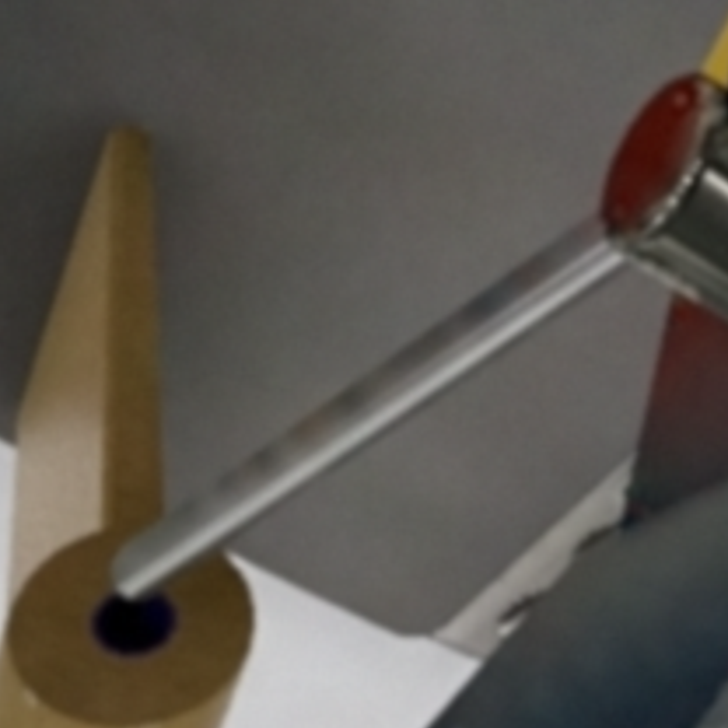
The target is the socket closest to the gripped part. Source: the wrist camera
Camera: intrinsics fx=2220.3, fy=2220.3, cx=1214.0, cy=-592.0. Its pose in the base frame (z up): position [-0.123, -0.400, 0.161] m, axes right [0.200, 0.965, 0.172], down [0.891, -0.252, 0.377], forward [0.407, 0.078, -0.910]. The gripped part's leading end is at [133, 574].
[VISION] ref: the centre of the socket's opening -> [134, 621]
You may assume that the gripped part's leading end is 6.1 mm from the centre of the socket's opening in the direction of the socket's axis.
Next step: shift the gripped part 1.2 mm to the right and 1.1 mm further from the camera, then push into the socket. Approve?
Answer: No. Swing the gripped part's tail end 21 degrees to the left and 16 degrees further from the camera, pivoting on its leading end. Then make that move, and push it straight in.

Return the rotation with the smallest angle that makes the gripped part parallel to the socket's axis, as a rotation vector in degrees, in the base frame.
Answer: [-9, -13, 21]

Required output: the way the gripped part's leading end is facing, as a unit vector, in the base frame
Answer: [0.53, -0.80, -0.27]

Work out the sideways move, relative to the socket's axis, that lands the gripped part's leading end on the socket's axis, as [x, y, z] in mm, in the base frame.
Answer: [0.7, 1.0, -1.1]

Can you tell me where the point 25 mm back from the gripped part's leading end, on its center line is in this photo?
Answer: [314, 448]

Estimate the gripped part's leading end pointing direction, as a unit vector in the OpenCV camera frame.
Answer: [-0.72, 0.57, 0.40]

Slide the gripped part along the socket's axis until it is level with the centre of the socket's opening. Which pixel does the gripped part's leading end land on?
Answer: [113, 631]

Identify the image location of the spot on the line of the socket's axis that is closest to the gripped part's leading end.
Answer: [154, 565]
